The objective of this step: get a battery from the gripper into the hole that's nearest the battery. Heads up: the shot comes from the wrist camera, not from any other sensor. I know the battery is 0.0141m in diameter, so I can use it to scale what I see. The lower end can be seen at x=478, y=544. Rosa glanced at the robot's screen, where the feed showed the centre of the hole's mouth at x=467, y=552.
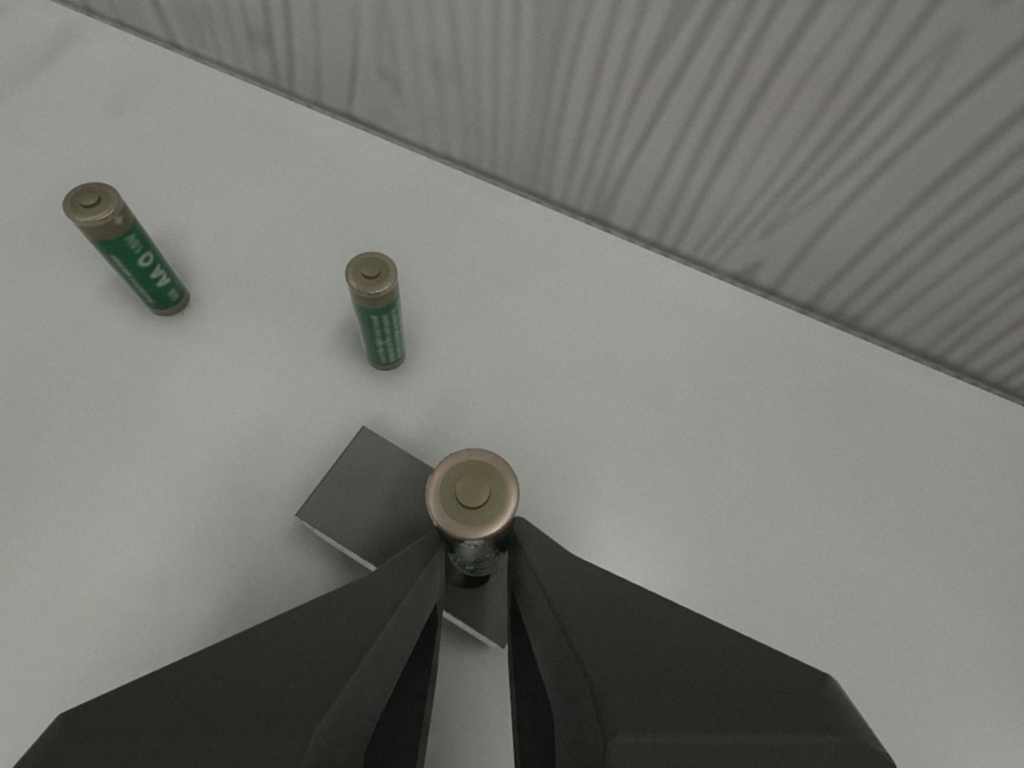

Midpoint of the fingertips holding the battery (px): x=476, y=552
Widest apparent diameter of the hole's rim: 72 px
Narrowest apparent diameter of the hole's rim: 69 px
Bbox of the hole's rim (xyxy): [433, 517, 502, 588]
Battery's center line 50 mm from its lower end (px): x=472, y=490
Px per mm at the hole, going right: 4.1
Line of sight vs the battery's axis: 9°
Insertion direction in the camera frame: [-0.12, 0.41, 0.90]
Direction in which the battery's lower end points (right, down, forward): [-0.04, 0.42, 0.91]
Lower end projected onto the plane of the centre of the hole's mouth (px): x=475, y=551
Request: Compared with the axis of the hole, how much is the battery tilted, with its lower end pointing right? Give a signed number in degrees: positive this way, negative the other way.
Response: 5
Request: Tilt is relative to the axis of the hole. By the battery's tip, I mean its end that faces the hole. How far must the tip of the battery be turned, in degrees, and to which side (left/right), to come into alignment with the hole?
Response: 5 degrees, left
